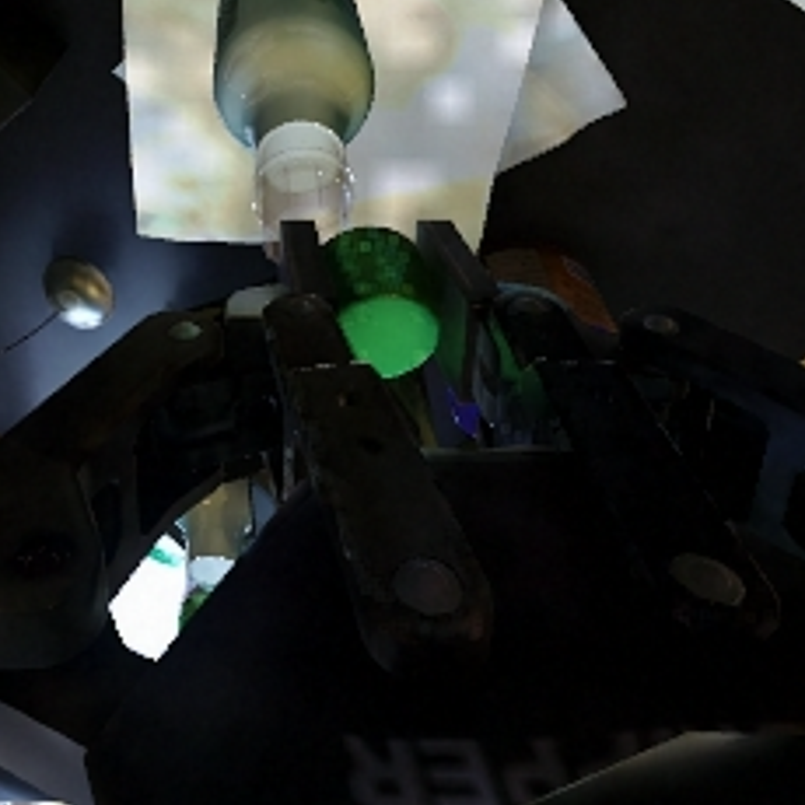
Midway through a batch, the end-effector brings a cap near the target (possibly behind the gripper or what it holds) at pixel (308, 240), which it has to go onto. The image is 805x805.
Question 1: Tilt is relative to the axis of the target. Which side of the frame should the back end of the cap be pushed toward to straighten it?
Left
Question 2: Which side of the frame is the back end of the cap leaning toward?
Right
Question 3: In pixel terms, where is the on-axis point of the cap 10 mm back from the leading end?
[372, 303]
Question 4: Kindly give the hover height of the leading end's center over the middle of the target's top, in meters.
0.0087
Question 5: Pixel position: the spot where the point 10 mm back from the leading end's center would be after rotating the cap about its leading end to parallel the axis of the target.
[369, 305]
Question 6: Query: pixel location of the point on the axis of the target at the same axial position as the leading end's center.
[310, 267]
